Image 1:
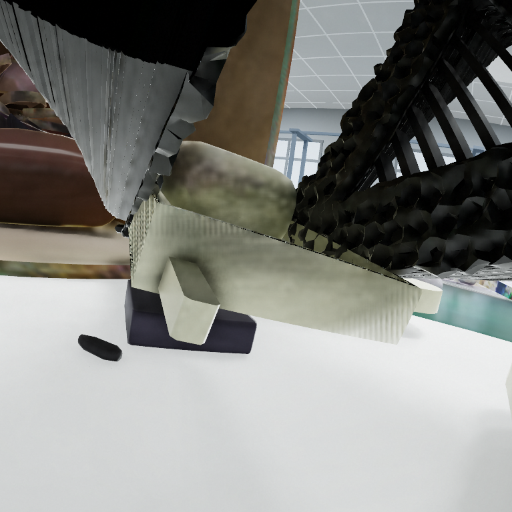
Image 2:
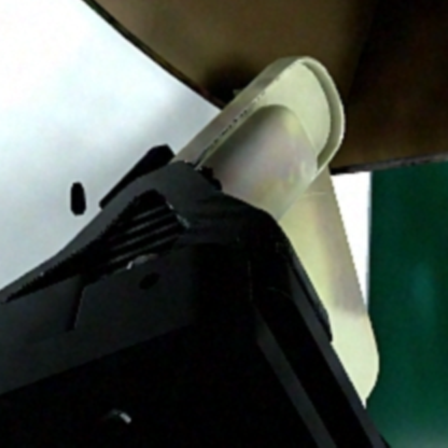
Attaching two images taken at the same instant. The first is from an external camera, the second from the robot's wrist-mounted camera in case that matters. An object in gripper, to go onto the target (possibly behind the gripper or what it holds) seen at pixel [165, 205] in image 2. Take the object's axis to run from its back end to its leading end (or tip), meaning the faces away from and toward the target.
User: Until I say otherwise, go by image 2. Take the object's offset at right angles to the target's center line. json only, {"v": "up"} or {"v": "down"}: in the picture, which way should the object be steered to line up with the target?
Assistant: {"v": "up"}
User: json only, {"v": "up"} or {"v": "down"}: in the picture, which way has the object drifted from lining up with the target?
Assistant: {"v": "down"}
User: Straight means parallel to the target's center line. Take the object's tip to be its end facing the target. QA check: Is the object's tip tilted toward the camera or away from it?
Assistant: The tip is tilted 2° away from the camera.
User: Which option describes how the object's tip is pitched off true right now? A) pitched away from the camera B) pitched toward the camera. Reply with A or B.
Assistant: A
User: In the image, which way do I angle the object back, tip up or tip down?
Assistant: Tip down
